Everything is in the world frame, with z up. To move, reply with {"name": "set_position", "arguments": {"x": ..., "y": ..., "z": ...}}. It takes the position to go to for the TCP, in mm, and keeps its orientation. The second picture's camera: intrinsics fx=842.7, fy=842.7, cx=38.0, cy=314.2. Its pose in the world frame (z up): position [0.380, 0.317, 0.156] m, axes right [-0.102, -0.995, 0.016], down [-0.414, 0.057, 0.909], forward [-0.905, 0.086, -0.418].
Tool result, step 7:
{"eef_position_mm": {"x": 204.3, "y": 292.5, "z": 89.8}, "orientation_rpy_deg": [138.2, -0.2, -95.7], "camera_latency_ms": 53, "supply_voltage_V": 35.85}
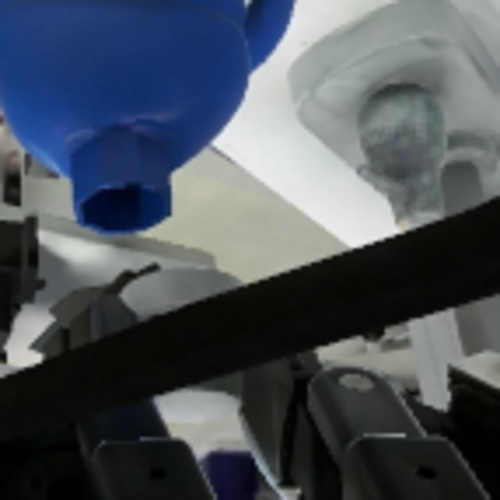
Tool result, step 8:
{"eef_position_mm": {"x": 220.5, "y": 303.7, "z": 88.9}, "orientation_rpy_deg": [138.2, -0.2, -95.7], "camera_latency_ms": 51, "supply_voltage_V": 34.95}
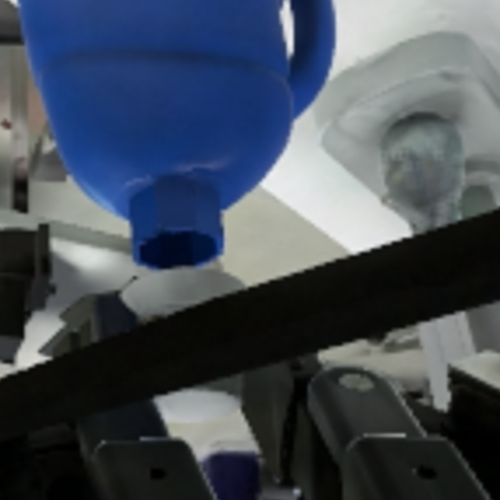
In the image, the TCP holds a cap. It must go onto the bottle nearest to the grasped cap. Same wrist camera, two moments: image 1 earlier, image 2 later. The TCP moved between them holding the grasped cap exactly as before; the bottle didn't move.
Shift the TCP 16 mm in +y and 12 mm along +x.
{"name": "set_position", "arguments": {"x": 232.5, "y": 319.7, "z": 88.9}}

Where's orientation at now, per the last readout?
[138.2, -0.2, -95.7]

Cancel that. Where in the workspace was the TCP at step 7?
{"x": 204.3, "y": 292.5, "z": 89.8}
